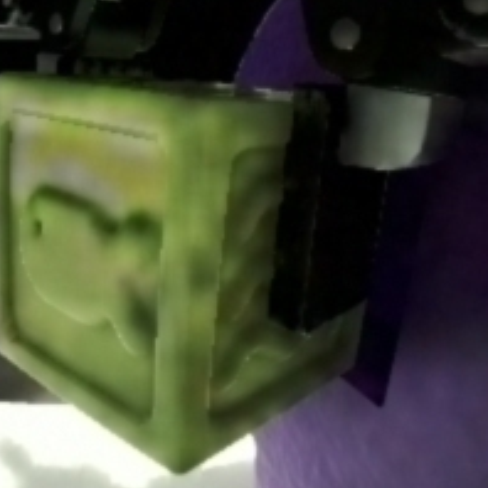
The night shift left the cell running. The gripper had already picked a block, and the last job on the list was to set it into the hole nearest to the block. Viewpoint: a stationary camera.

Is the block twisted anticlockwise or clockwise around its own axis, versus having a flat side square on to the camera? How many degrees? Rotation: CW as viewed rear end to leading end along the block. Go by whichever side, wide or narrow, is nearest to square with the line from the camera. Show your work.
Across its leading end, its midline runs from x=256, y=327 to x=286, y=92
Square to the camera, that would run from x=294, y=334 to x=247, y=96
So it's rolled about 22° clockwise
Answer: Clockwise, 22 degrees
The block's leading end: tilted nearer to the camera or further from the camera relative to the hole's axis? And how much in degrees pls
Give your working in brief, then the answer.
If it were straight, the block would be seen about 61° from end-on
It's seen about 37° from end-on
Its rear end leans 61 - 37 = 24° nearer to the camera, so its leading end points further from the camera
Answer: Further, 24 degrees
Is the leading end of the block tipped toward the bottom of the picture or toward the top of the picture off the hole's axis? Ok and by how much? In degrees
Up, 8 degrees
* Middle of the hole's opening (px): x=332, y=248
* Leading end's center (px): x=270, y=215
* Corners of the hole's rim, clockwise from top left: x=289, y=115, x=434, y=151, x=382, y=410, x=263, y=313
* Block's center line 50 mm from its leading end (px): x=84, y=253
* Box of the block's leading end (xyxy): [175, 80, 401, 368]
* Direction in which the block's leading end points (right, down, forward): [0.54, -0.18, 0.82]
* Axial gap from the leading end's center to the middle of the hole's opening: 14.8 mm
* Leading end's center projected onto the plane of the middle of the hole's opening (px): x=326, y=215
